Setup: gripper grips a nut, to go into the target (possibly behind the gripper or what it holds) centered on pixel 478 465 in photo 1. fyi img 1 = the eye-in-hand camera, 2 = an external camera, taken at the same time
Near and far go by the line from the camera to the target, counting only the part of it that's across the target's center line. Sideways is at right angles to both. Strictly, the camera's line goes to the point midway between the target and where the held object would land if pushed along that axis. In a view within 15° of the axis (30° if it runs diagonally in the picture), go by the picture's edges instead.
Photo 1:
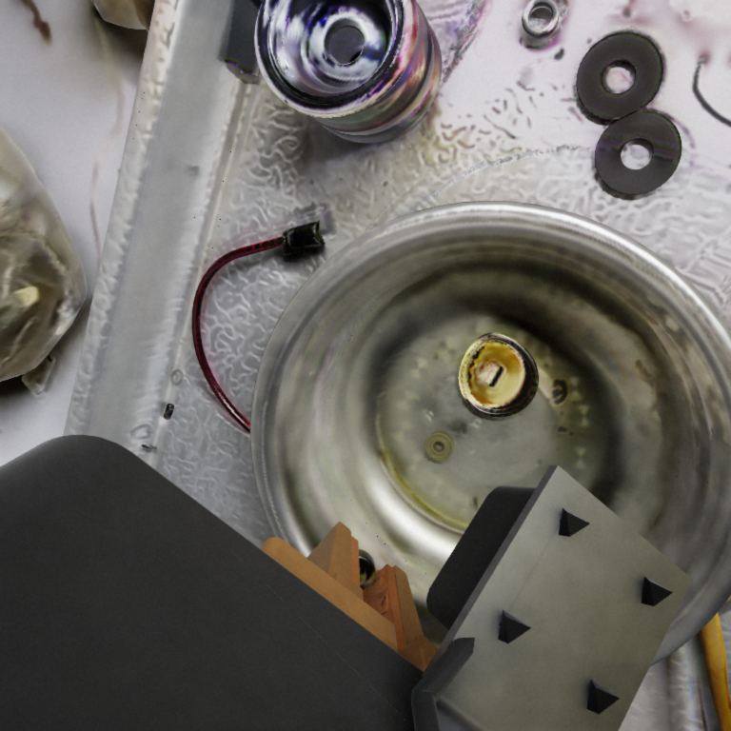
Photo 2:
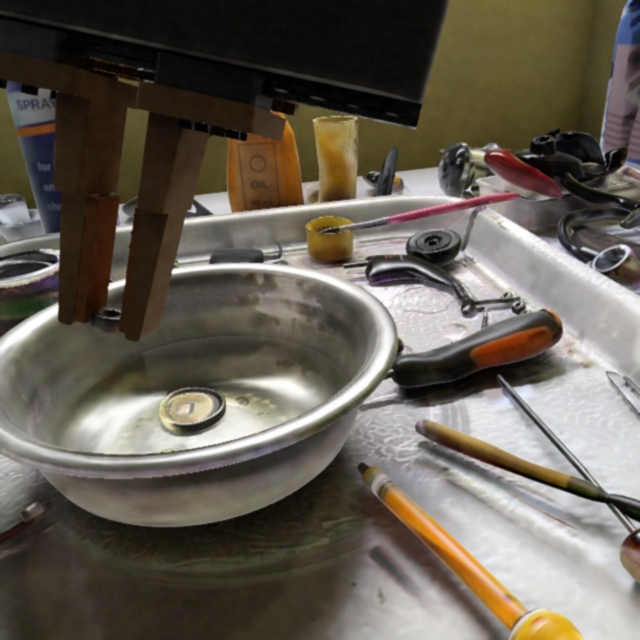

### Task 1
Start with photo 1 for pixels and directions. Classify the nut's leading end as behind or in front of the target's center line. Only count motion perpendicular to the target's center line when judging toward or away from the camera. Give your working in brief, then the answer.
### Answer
Photo 1: leading end at (355, 565), target at (478, 465)
Photo 2: leading end at (108, 327), target at (189, 334)
Let g be the gap along the axis, d the offset away from photo 1's camera, and s the offset to the right in photo 1
s ≈ -16.1 mm
In photo 1 it looks 37.0 mm out along the axis: 0.36 g + 0.93 d + 0.12 s = 37.0
In photo 2 it looks 5.7 mm out along the axis: 0.9 g - 0.43 d - 0.07 s = 5.7
Solving: g = 21.2 mm, d = 33.7 mm
Final answer: Behind

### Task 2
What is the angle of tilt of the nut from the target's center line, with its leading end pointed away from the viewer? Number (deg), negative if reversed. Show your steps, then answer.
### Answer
Leading end at (355, 565)
10 mm back along its center line: (355, 585)
If it were straight, that would be at (343, 584)
The difference has a component of 4.5 px toward the viewer
At about 3.42 px/mm, that's 4.5 / 3.42 = 1.3 mm
Its tail end leans asin(1.3 / 10) = 7° that way, so its leading end points away from the viewer
Final answer: 7

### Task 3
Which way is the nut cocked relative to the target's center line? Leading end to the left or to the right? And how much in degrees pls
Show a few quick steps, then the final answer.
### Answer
Leading end at (355, 565)
10 mm back along its center line: (355, 585)
If it were straight, that would be at (343, 584)
The difference has a component of 11.1 px to the right
At about 4.02 px/mm, that's 11.1 / 4.02 = 2.8 mm
Its tail end leans asin(2.8 / 10) = 16° that way, so its leading end points to the left
Final answer: Left, 16°

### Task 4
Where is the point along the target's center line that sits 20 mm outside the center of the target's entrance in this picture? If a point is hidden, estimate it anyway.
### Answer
(467, 492)

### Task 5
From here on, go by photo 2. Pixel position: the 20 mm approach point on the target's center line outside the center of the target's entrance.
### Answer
(180, 280)

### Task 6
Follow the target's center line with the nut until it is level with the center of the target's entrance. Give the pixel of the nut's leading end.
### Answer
(124, 391)

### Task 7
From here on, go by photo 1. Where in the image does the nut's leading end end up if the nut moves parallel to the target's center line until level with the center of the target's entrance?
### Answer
(377, 531)

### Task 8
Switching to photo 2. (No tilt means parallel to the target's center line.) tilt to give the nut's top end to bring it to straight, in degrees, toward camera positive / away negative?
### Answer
+4°
